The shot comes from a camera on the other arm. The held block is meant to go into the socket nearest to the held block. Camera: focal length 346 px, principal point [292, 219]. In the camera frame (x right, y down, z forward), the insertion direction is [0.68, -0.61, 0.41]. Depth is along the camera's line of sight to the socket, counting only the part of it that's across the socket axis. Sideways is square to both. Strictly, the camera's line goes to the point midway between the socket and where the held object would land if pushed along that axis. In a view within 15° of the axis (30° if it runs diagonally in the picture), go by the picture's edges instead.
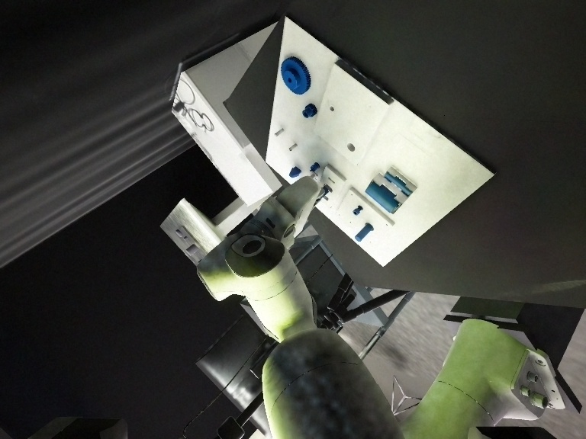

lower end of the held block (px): [326, 189]
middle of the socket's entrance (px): [328, 187]
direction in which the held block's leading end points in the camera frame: [0.71, -0.56, 0.42]
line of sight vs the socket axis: 58 degrees
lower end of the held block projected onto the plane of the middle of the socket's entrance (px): [328, 187]
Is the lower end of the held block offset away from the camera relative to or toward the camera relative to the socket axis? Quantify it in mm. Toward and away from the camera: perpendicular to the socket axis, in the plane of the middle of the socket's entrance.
Can't tell exactly from this view: probably between 12.0 mm toward and 4.0 mm away. A closer look or another angle would help.
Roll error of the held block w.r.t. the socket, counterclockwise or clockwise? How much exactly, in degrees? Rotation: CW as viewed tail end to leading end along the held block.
Unclear from this view: somewhere between 47 degrees clockwise and 10 degrees counterclockwise. A closer look or another angle would help.
